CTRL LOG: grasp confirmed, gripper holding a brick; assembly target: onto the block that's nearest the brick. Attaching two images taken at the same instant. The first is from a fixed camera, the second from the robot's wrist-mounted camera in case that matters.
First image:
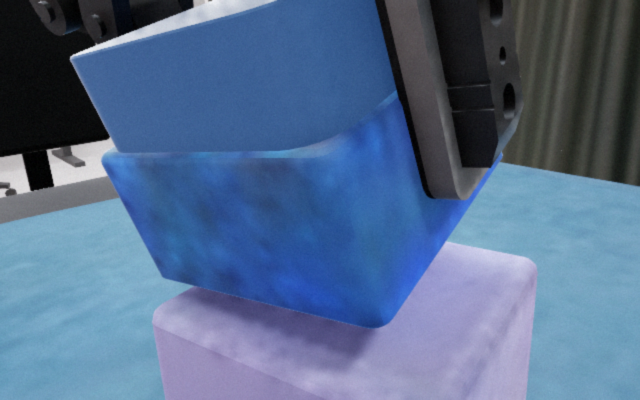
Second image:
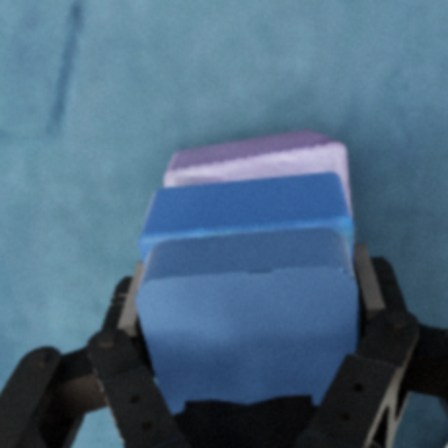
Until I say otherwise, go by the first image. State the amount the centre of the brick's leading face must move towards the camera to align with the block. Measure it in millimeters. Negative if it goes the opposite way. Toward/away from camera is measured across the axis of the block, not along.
4.3
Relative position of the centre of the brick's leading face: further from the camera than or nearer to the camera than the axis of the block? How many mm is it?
Further, 4.3 mm
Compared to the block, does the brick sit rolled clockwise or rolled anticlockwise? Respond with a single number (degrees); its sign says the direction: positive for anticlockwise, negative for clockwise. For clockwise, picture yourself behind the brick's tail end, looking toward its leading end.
-2.1
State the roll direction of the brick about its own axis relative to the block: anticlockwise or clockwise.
Clockwise
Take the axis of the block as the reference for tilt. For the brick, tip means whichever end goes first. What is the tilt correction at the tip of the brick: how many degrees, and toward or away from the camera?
9.1° toward the camera
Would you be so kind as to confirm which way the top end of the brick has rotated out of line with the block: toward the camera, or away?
Toward
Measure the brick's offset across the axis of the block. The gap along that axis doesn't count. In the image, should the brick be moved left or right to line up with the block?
Right
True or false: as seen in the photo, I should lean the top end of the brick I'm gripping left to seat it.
False
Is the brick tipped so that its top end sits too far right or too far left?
left
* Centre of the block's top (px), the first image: (355, 279)
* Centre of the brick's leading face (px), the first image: (333, 214)
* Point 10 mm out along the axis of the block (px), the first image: (354, 241)
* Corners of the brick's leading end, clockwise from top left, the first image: (156, 277), (307, 154), (507, 153), (384, 334)
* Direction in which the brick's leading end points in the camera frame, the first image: [0.29, 0.85, 0.44]
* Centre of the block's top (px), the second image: (266, 247)
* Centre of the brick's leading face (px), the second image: (253, 259)
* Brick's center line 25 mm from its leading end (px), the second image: (252, 300)
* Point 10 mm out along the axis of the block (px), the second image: (269, 254)
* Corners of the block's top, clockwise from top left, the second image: (164, 174), (345, 144), (359, 312), (196, 338)
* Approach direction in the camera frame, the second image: [-0.03, -0.35, 0.94]
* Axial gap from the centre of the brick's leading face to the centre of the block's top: 15.3 mm
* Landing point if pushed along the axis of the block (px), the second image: (250, 247)
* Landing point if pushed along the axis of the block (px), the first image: (335, 272)
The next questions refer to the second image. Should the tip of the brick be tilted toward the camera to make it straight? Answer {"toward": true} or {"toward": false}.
{"toward": false}
